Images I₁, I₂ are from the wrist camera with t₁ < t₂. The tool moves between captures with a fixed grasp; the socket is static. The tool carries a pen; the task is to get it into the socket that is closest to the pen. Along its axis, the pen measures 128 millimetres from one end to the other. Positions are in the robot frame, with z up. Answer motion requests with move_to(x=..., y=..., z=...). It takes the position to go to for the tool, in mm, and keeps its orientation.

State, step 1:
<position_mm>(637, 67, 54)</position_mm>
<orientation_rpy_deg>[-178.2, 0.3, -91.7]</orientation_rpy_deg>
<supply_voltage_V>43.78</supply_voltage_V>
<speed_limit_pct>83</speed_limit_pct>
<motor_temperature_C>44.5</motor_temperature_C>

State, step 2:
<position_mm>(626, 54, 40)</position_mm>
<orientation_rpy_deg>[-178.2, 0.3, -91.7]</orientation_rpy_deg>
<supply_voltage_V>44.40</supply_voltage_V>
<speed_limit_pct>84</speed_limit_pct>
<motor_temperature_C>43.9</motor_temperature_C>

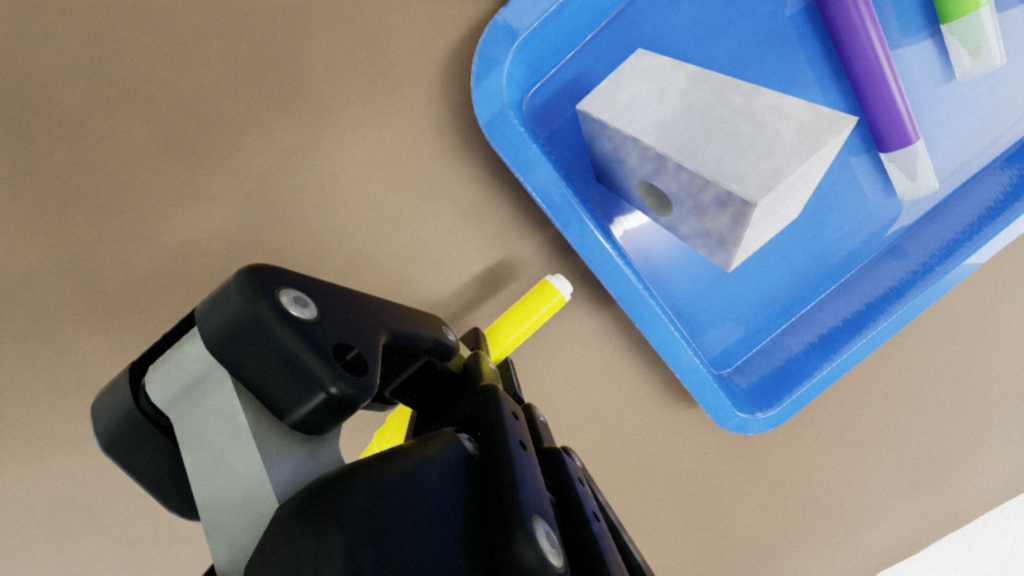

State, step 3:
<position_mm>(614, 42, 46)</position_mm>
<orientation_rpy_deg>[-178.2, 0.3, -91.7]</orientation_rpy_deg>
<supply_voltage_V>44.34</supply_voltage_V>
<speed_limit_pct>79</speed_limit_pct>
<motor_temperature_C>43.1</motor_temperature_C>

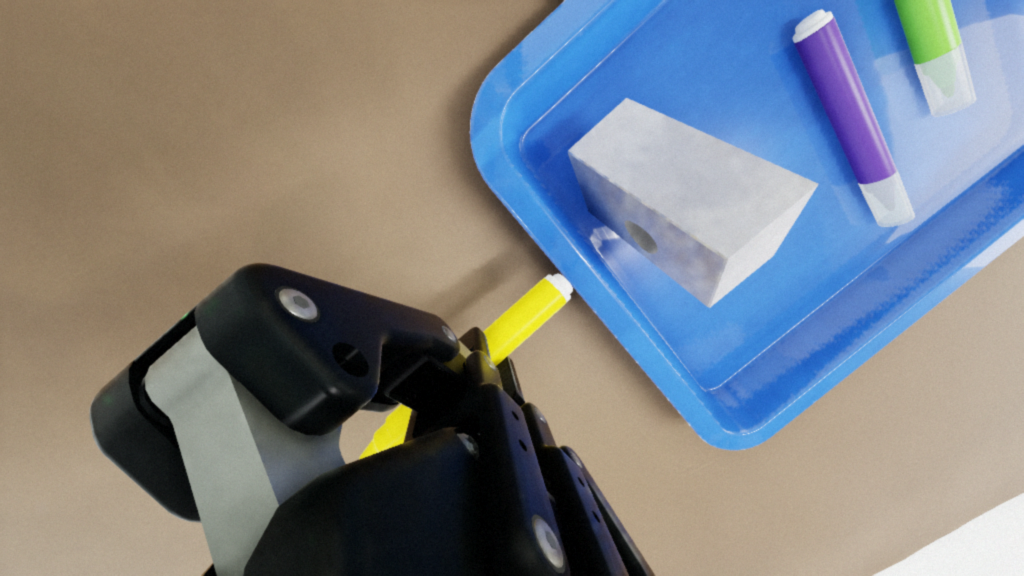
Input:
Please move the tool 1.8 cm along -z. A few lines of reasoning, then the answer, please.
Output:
Now at (614, 42, 46)
Move by (0, 0, -18)
x: 614 + 0 = 614
y: 42 + 0 = 42
z: 46 - 18 = 28
Answer: move_to(x=614, y=42, z=28)

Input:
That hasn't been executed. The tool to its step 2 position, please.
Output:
move_to(x=626, y=54, z=40)
